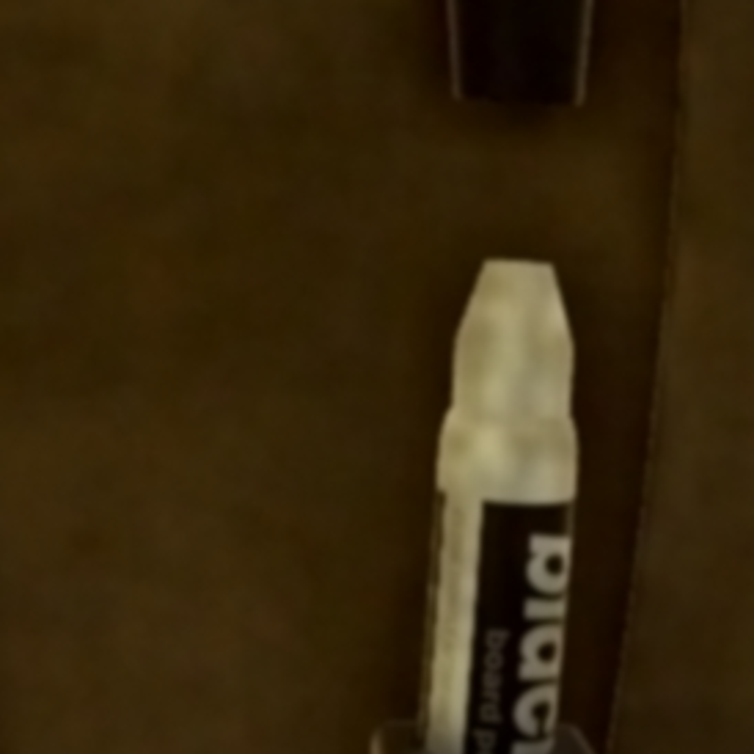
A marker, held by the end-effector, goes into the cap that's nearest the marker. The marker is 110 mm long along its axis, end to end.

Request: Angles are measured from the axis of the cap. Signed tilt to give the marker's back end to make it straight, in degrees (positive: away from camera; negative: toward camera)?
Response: +10°
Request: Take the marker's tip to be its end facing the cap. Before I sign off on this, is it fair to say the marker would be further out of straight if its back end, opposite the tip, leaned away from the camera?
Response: No
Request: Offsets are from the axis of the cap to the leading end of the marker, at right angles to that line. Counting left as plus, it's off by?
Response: -0.6 mm
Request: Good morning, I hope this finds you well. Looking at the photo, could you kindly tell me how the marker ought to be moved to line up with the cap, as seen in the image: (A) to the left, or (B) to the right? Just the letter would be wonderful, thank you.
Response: A
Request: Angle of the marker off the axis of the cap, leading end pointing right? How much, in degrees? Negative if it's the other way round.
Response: 0
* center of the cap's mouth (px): (518, 99)
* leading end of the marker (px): (518, 263)
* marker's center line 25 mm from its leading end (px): (507, 463)
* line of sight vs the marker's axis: 88 deg
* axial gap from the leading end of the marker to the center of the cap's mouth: 20.2 mm
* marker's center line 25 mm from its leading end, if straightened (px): (508, 456)
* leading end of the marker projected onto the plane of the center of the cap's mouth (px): (523, 99)
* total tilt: 10 deg
